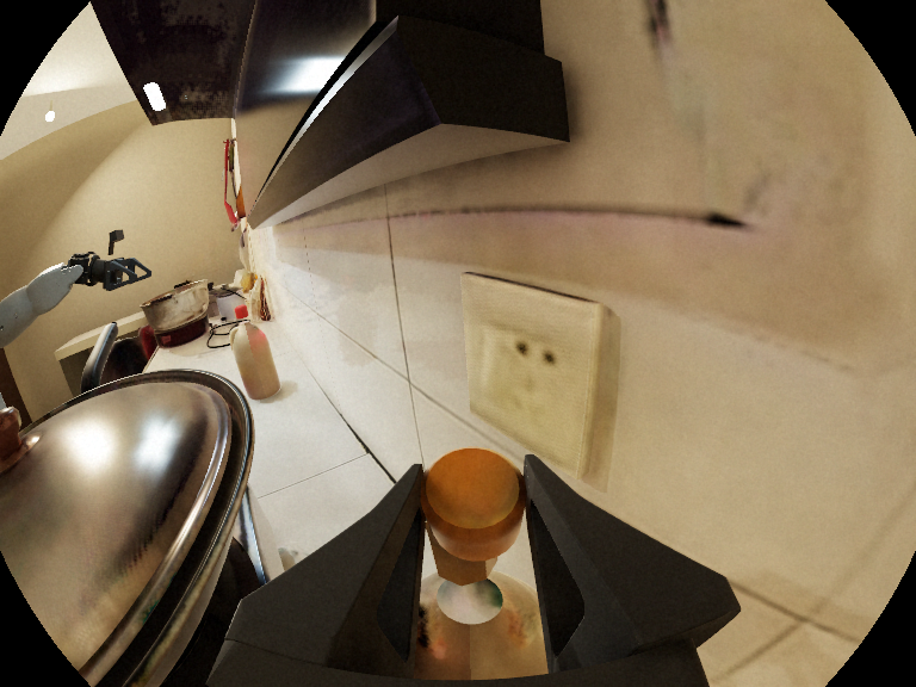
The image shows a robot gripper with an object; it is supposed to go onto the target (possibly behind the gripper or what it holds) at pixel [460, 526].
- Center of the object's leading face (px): [476, 519]
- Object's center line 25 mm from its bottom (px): [477, 491]
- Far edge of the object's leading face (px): [472, 480]
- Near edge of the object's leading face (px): [480, 561]
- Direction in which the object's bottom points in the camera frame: [0.02, 0.77, 0.64]
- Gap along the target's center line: 7.0 mm
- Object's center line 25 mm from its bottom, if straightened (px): [472, 472]
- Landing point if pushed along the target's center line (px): [476, 530]
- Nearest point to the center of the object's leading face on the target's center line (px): [458, 515]

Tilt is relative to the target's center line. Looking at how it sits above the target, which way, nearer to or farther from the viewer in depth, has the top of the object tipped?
Toward the viewer

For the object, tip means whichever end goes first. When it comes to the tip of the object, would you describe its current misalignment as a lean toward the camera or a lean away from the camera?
Away

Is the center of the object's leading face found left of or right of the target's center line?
Right

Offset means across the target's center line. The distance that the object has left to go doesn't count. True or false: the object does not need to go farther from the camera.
False

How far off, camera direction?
3.1 mm too close to the camera.

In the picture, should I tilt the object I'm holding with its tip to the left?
No

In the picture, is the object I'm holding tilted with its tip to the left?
Yes
